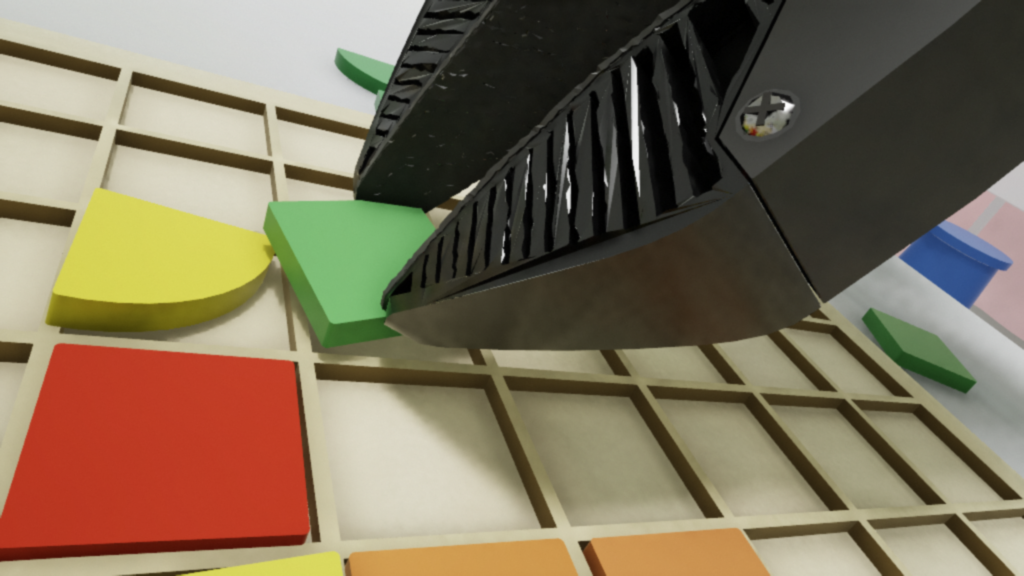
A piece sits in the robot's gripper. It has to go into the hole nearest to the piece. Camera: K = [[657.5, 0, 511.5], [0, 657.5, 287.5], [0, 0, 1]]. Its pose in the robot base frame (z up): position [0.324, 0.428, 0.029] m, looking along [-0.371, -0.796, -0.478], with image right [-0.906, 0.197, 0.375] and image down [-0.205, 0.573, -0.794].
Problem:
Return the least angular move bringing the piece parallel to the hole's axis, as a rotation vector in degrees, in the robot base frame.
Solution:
[7, -1, 0]
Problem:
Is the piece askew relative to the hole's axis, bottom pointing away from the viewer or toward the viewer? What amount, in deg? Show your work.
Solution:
If it were straight, the piece would be seen about 58° from end-on
It's seen about 51° from end-on
Its top leans 58 - 51 = 7° toward the viewer, so its bottom points away from the viewer
Answer: away, 7°
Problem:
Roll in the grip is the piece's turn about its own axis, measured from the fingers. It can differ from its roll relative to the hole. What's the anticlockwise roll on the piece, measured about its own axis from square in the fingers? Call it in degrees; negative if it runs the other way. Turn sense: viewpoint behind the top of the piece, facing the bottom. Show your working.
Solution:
Across its bottom, its midline runs from [290, 282] to [439, 268]
Square in the fingers, that would run from [285, 267] to [446, 282]
So it's rolled about 15° anticlockwise
Answer: 15
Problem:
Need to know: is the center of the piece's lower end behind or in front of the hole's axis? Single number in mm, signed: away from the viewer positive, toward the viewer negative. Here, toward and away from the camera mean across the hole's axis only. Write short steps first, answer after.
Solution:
Bottom at [371, 275], hole at [388, 302]
Gap along the axis ≈ 4.8 mm
Pushed straight in, it lands at [363, 298]
Its miss has a component of 4.4 px toward the viewer
Scale that way ≈ 3.4 px/mm
Offset = 4.4 / 3.4 = 1.3 mm
Answer: -1.3
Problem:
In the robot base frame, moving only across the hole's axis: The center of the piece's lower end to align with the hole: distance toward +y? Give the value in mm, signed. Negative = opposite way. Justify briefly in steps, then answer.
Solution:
Move to the right ≈ 4.0 mm, along [-0.98, 0.22, 0.00]
Move away from the viewer ≈ 1.3 mm, along [-0.22, -0.98, 0.00]
y: 4.0 × 0.22 + 1.3 × -0.98 = -0.4 mm
Answer: -0.4
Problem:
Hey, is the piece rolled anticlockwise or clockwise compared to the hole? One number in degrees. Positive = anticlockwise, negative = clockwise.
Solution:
17
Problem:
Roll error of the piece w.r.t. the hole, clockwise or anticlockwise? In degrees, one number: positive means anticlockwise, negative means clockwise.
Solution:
17
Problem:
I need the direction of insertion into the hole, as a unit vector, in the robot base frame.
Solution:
[0.00, 0.00, -1.00]
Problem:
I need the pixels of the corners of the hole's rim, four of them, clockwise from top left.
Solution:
[295, 243], [444, 265], [487, 366], [310, 353]
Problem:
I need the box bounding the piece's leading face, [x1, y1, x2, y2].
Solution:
[261, 220, 477, 348]
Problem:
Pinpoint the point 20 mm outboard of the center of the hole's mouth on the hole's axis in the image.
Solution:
[425, 199]
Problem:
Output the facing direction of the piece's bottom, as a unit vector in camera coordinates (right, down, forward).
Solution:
[-0.39, 0.72, 0.58]
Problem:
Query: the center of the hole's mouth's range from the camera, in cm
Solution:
11.2 cm
